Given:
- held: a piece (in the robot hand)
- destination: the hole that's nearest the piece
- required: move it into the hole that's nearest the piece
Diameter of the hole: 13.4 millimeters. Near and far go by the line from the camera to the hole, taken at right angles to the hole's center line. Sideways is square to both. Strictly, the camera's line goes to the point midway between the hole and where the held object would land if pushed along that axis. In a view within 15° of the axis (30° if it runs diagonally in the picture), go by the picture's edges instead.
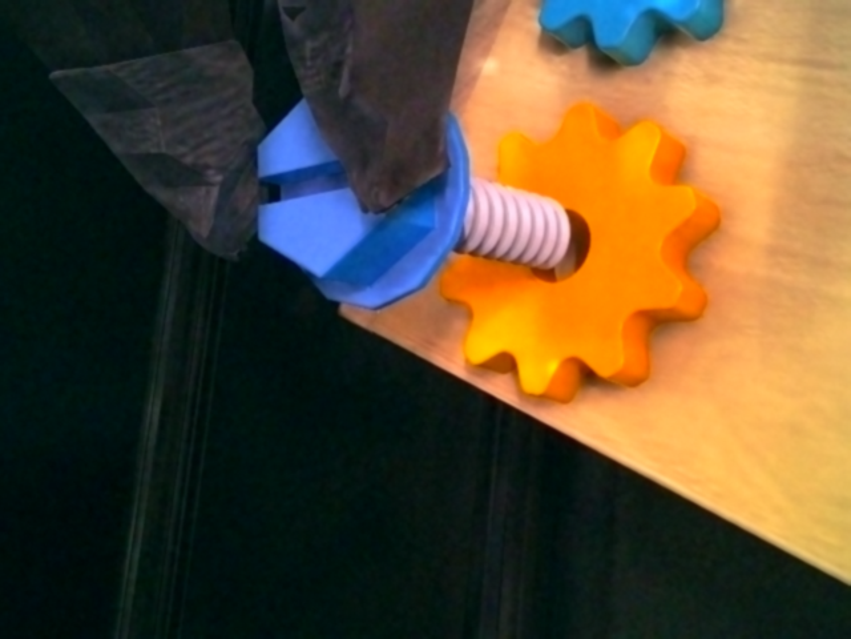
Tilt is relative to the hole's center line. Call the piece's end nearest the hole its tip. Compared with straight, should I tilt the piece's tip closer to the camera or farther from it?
Closer to the camera.
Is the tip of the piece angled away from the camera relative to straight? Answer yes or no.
yes
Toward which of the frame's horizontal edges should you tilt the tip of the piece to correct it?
Toward the bottom edge
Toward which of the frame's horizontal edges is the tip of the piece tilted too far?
Toward the top edge
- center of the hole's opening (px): [557, 246]
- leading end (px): [548, 238]
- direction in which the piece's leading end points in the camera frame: [0.62, 0.07, 0.78]
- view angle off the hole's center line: 38 degrees
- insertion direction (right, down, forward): [0.64, 0.23, 0.74]
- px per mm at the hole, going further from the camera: 4.4
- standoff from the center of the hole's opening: 3.7 mm
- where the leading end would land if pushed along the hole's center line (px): [560, 243]
